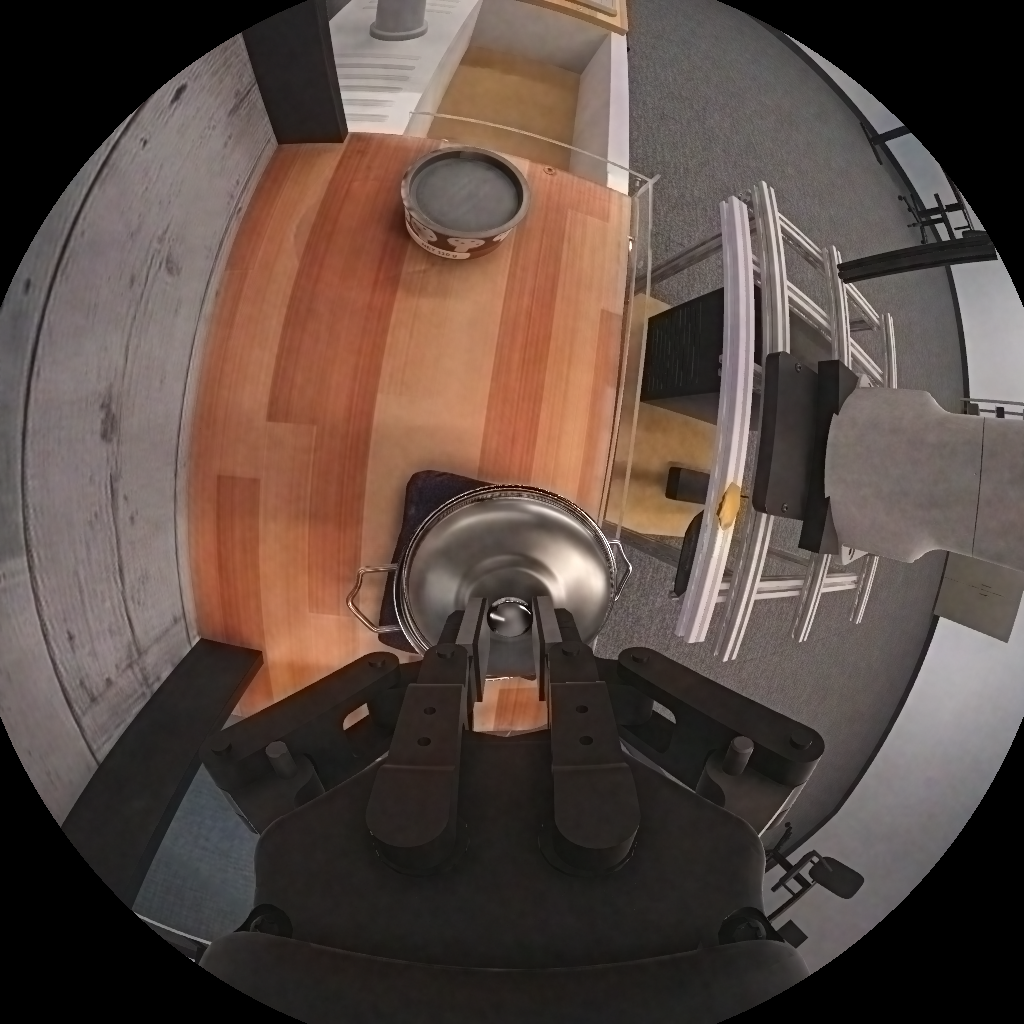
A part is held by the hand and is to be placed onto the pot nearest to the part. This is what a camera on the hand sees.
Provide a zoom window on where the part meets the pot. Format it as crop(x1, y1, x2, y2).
crop(360, 410, 750, 800)
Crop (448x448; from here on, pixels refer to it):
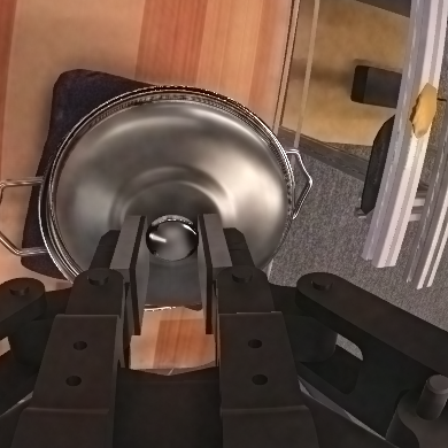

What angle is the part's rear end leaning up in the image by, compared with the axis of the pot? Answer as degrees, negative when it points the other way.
-5

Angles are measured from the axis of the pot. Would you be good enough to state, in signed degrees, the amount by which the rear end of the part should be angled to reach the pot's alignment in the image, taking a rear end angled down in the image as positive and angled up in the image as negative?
-5°

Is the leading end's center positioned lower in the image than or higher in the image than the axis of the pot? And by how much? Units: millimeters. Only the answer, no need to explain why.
Higher, 7.1 mm

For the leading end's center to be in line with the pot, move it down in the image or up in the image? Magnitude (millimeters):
Down, 7.1 mm

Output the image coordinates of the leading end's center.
(172, 208)

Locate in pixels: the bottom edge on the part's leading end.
(172, 305)

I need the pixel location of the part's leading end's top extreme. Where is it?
(171, 84)

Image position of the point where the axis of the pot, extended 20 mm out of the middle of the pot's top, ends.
(174, 228)

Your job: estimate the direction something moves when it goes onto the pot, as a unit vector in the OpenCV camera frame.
[-0.27, -0.17, 0.95]

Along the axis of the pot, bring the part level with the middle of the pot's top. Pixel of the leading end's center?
(160, 192)

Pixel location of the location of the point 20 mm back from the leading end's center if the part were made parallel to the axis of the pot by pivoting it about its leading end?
(188, 231)
